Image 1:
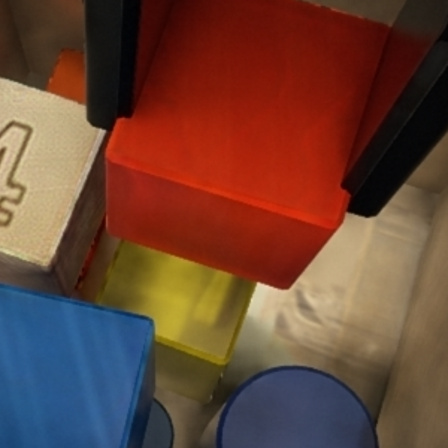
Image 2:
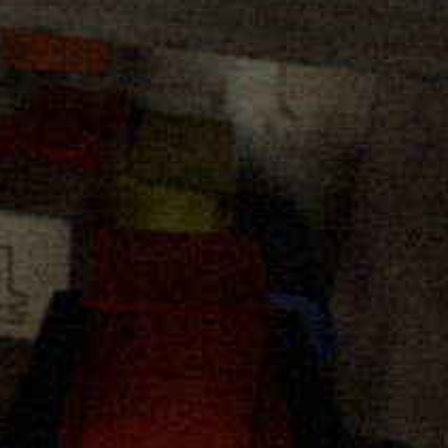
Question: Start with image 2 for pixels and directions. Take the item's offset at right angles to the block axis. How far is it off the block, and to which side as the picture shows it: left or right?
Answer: 3 mm to the right

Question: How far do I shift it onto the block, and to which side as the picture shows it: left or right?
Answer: 3 mm to the left

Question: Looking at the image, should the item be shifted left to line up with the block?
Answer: Yes

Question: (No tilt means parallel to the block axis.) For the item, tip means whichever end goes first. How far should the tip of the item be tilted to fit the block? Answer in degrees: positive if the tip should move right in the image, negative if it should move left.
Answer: +3°

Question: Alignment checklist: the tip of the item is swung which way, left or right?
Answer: left

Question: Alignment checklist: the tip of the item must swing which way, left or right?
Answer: right

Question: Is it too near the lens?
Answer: Yes

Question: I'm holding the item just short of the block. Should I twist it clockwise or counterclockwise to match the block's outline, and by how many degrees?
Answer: Clockwise, 3 degrees.
